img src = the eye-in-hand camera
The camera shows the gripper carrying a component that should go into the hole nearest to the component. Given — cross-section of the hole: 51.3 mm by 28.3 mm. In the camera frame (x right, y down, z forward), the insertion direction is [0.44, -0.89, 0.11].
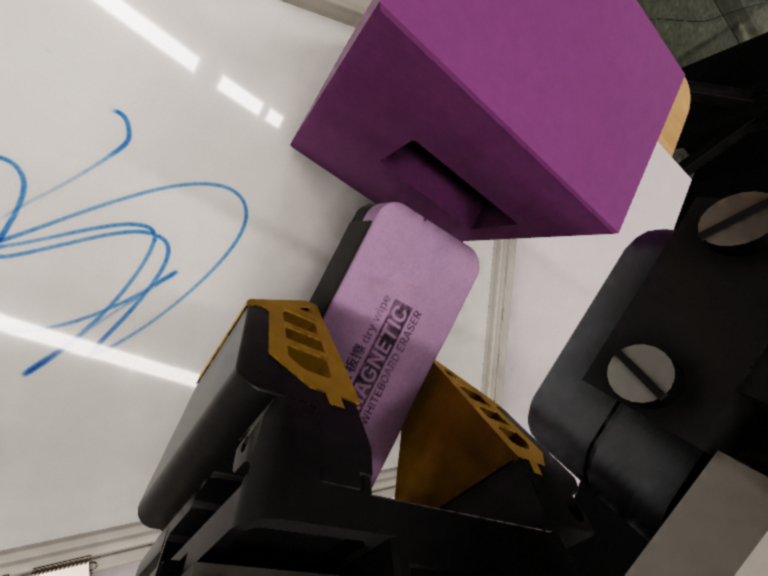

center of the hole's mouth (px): (447, 192)
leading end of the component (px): (424, 224)
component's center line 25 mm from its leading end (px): (396, 280)
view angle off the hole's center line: 66 degrees
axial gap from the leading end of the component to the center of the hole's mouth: 11.9 mm
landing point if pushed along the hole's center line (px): (437, 199)
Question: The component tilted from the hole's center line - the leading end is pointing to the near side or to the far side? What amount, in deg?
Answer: near side, 5 degrees
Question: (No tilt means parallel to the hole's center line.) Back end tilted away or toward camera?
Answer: away
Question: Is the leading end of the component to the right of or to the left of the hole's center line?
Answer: left
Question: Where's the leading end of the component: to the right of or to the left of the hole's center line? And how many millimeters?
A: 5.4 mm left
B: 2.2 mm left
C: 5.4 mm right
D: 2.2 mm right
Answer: B
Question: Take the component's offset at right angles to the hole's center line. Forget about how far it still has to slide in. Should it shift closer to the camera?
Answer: Yes
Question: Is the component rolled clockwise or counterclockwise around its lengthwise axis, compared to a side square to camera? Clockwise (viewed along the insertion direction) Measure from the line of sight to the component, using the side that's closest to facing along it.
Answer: clockwise
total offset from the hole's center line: 10.4 mm
